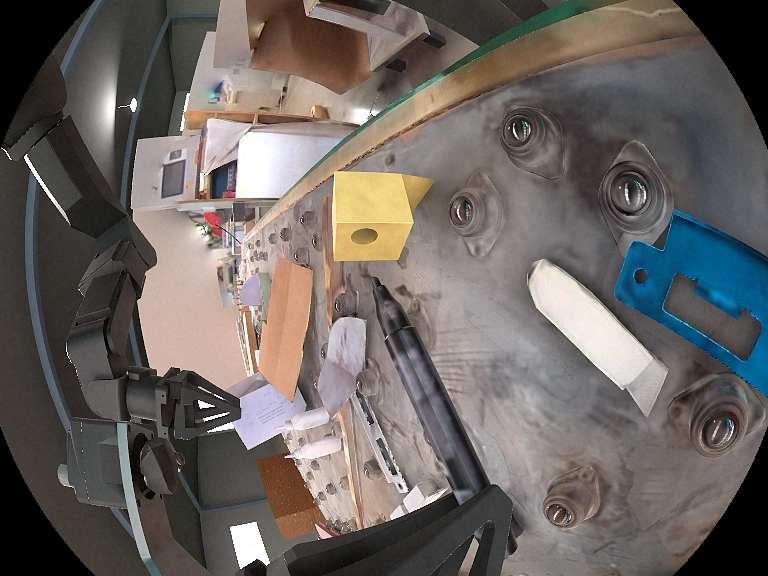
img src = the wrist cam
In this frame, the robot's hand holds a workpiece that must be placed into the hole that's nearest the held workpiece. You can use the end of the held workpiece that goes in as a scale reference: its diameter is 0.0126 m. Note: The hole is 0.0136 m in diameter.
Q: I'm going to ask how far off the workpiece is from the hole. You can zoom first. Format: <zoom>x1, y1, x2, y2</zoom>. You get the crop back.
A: <zoom>290, 210, 480, 400</zoom>
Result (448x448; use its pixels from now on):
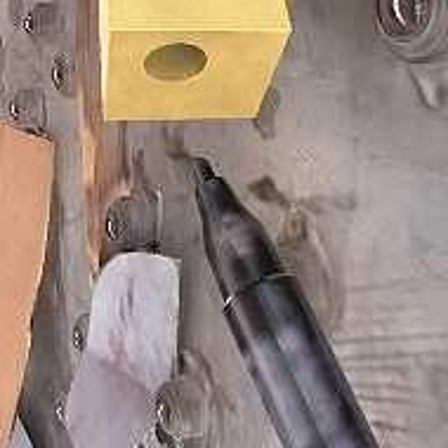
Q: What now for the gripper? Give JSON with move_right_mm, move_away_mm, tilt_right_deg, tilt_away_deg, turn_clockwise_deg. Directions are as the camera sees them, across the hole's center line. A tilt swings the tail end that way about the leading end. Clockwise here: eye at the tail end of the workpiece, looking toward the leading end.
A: {"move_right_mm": -2.0, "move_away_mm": -1.4, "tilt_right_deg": -15, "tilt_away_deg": 1, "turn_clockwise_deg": 0}
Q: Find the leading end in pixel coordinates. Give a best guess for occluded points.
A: (196, 158)
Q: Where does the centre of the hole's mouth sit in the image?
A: (175, 63)
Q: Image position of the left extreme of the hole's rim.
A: (143, 67)
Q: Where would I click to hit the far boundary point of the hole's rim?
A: (177, 81)
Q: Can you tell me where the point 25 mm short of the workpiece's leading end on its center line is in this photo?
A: (247, 268)
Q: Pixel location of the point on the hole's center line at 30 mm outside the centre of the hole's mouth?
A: (190, 189)
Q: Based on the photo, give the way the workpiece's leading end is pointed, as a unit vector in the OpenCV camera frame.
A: [-0.39, -0.82, 0.42]
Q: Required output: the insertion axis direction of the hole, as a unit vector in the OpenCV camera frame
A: [-0.13, -0.89, 0.43]
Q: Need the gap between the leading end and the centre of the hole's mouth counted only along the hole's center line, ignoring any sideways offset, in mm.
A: 22.9
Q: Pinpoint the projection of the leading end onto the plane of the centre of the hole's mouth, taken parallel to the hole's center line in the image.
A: (185, 65)
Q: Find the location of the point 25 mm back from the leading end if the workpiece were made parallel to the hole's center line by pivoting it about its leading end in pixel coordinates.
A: (212, 278)
